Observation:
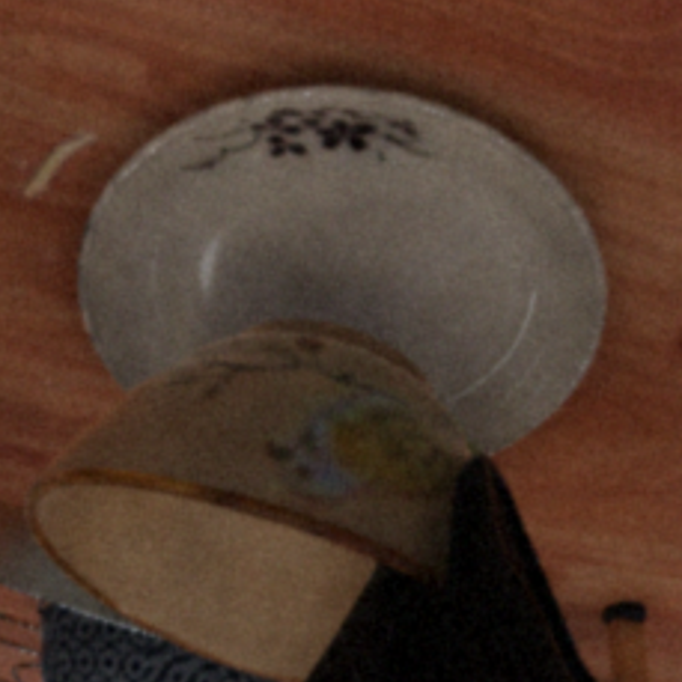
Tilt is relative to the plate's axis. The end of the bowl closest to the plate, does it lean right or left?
It leans right.

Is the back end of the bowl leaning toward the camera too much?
No

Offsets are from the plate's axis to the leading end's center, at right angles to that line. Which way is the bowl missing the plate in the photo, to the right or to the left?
It's missing it to the left.

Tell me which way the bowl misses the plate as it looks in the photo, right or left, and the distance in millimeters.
Left, 1.7 millimeters
